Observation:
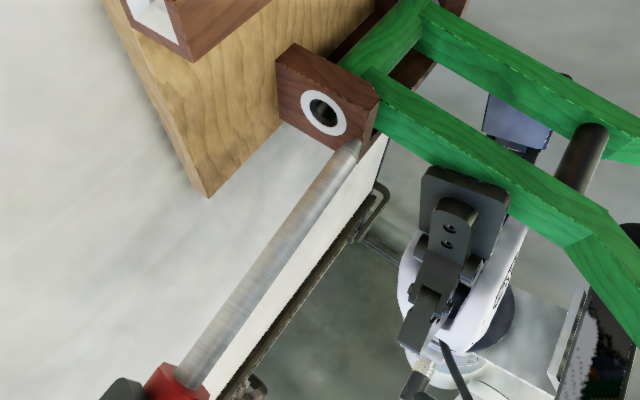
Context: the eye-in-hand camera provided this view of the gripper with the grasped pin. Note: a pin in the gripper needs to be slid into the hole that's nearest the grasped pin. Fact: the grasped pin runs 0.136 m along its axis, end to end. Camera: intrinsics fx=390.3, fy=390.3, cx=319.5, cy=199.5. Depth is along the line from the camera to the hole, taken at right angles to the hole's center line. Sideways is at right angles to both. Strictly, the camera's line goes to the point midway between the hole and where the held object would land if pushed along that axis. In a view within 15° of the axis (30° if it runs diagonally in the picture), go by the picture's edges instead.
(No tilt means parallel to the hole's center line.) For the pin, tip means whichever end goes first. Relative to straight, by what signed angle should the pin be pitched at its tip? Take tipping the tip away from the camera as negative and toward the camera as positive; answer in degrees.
-9°
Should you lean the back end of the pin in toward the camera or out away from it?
toward
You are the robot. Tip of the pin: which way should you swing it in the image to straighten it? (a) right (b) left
a
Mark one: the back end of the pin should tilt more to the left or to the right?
left
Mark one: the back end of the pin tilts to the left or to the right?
right
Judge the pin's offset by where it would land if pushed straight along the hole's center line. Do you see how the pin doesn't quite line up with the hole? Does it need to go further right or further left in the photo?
It needs to go further left.
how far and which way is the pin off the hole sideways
16.2 mm right
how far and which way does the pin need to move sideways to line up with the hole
16.2 mm left
